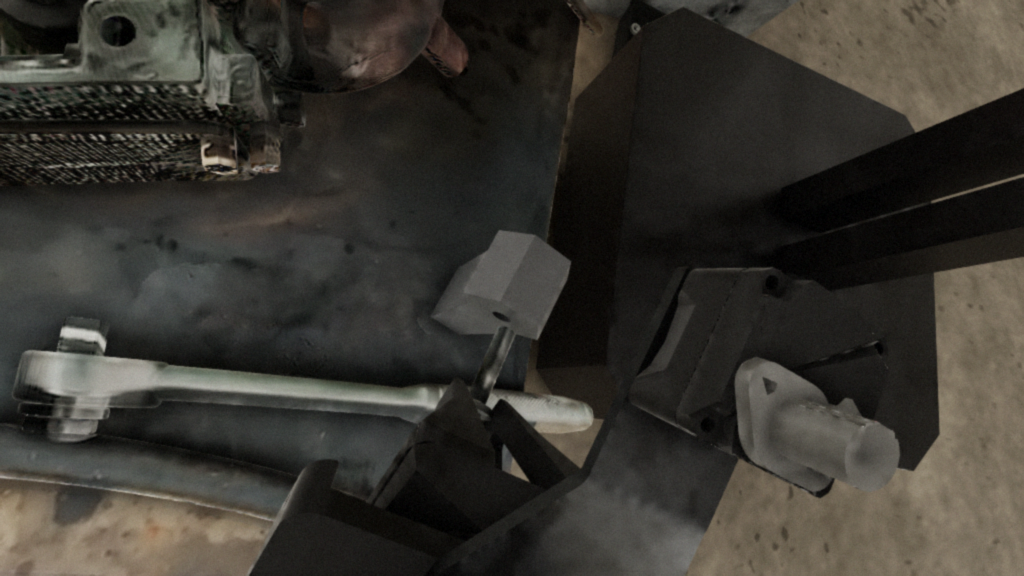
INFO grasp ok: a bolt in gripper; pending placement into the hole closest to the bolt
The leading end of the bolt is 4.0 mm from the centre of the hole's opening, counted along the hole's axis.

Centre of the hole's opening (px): (501, 317)
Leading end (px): (507, 330)
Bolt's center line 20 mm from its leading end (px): (488, 373)
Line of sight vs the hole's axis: 74°
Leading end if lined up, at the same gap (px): (497, 325)
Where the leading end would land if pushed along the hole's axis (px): (511, 321)

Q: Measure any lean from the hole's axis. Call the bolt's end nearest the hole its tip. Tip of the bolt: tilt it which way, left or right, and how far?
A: 3° to the right

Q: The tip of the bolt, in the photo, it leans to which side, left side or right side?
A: left

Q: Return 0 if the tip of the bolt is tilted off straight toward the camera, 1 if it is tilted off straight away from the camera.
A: 1
